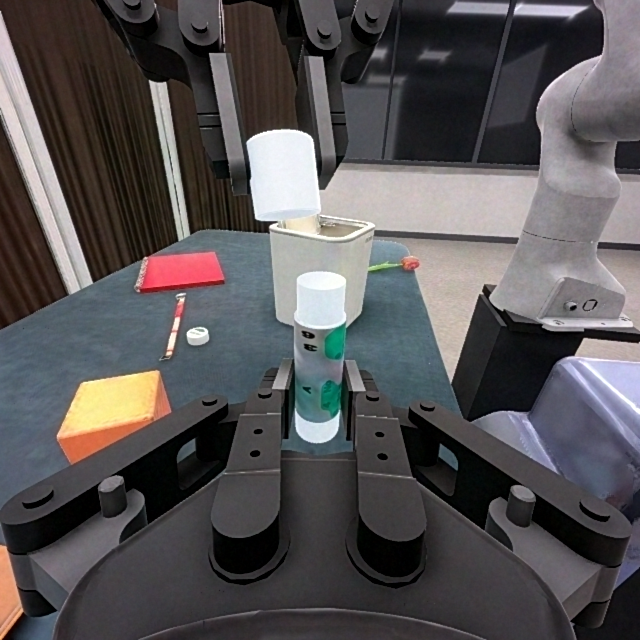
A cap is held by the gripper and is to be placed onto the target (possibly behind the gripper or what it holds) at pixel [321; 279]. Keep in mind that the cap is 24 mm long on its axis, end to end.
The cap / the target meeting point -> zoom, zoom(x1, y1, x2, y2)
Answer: zoom(150, 100, 400, 350)
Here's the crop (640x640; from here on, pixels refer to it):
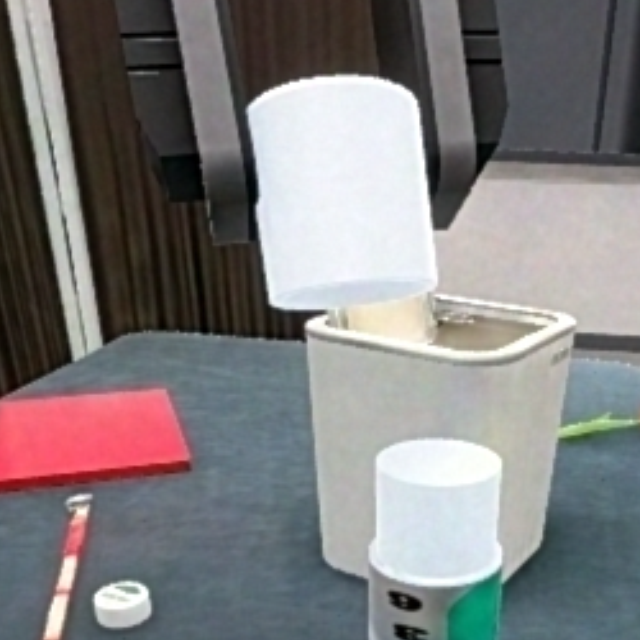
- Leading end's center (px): (354, 295)
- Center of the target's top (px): (438, 459)
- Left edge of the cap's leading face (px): (271, 305)
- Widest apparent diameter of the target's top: 126 px
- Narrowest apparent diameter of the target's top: 48 px
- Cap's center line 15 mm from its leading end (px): (339, 181)
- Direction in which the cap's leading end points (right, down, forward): [0.12, 0.97, 0.19]
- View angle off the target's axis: 68°
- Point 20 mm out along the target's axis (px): (443, 333)
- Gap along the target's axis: 26 mm
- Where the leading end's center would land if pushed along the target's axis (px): (357, 465)
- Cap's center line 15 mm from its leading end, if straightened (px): (352, 177)
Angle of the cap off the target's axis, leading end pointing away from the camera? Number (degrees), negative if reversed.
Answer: -19
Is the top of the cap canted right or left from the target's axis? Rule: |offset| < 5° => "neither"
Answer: Left
